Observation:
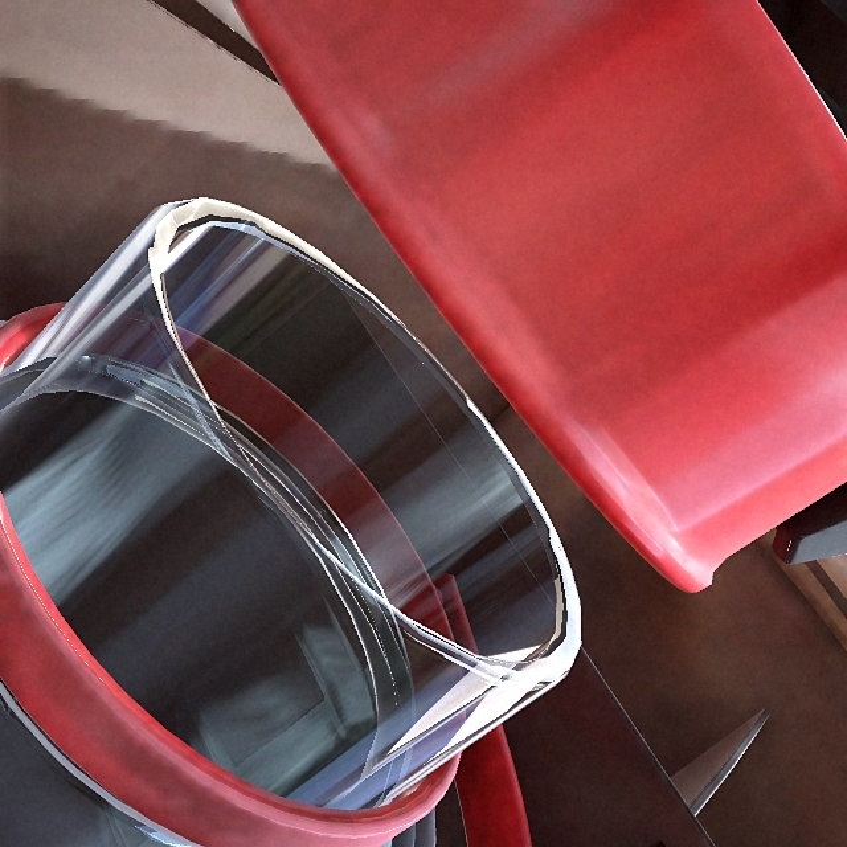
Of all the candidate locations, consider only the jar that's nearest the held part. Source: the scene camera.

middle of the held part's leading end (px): (472, 269)
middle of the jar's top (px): (390, 419)
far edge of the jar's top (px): (442, 364)
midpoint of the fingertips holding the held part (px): (603, 285)
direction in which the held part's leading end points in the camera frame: [-0.79, 0.57, 0.22]
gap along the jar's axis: 28 mm
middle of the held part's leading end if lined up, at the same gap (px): (518, 307)
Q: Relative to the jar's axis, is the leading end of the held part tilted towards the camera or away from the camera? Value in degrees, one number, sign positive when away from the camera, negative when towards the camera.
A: -5
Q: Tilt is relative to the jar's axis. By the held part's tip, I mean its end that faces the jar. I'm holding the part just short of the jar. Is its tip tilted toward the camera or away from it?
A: Toward the camera.
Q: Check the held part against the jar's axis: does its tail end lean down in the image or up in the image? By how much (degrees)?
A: down, 5 degrees
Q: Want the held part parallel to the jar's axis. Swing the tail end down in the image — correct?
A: no
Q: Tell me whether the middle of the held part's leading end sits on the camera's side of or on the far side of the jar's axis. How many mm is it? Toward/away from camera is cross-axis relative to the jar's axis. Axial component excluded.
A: camera's side, 10 mm
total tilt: 7 degrees
